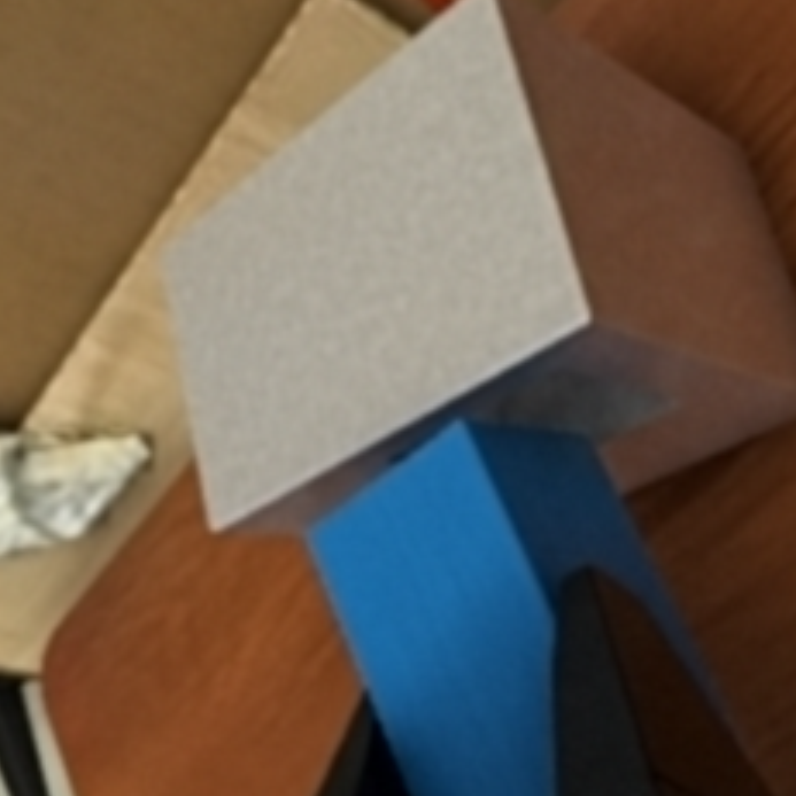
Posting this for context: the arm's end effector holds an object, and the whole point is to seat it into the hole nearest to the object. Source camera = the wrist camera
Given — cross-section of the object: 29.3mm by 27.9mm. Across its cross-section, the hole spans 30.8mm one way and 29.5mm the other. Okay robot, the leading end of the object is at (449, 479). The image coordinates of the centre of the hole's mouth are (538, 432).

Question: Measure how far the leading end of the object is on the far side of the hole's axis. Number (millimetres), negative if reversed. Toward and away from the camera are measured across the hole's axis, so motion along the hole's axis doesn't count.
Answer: -5.6
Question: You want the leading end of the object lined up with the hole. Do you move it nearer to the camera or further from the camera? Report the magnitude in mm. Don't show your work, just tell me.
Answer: 5.6 mm further
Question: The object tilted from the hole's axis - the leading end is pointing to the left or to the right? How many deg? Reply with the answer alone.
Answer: 10° left
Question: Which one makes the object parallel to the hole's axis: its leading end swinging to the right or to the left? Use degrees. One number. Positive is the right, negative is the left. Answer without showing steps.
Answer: 10
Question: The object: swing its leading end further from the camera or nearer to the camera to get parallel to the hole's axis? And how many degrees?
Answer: 1° nearer
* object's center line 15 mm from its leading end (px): (495, 582)
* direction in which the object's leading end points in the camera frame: [-0.39, -0.87, 0.30]
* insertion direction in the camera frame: [-0.23, -0.93, 0.28]
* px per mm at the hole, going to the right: 7.4
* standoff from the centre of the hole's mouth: 5.0 mm
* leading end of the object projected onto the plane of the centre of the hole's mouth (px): (440, 444)
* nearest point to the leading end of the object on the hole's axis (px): (547, 466)
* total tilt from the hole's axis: 10°
